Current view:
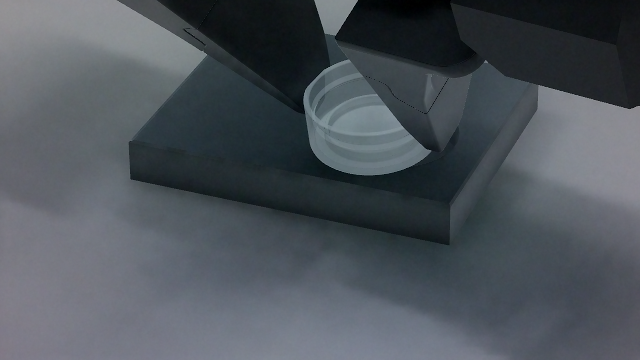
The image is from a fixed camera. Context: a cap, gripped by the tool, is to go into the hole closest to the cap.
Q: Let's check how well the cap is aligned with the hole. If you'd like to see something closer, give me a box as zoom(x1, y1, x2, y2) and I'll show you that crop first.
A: zoom(200, 10, 530, 340)
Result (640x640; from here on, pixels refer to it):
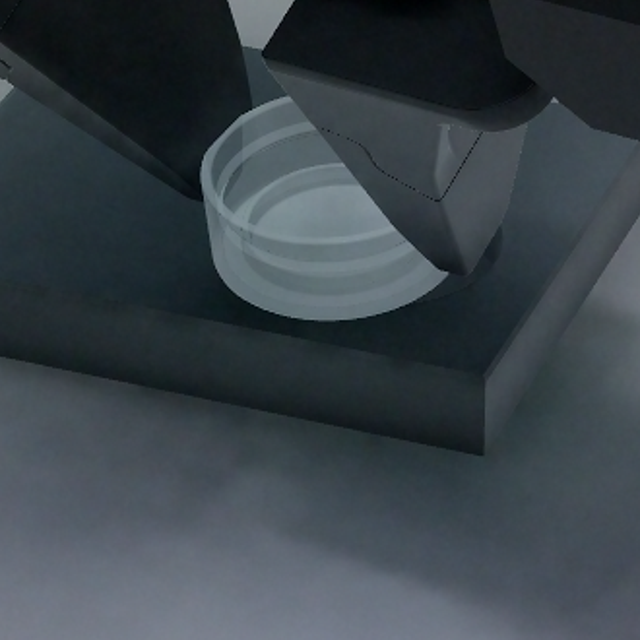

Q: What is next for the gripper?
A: Swing the cap's top 4° right and 6° farther from the camera, pivoting on its leading end. Shift the cap 3 mm right and 9 mm farther from the camera. Then guide it straight in.

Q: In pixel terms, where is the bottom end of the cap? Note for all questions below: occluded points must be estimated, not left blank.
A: (338, 246)

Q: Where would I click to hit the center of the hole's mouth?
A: (365, 236)

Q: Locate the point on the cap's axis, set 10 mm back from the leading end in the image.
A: (332, 176)

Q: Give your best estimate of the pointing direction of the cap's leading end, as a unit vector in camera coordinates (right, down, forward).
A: [0.08, 0.79, 0.61]

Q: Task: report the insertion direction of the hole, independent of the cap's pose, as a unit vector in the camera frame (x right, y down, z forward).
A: [0.01, 0.85, 0.52]

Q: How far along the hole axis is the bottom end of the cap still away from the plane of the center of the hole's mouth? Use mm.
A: 4 mm

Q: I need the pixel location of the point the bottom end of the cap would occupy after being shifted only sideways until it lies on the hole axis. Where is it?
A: (366, 209)

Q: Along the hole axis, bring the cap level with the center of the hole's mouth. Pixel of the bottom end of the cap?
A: (338, 273)
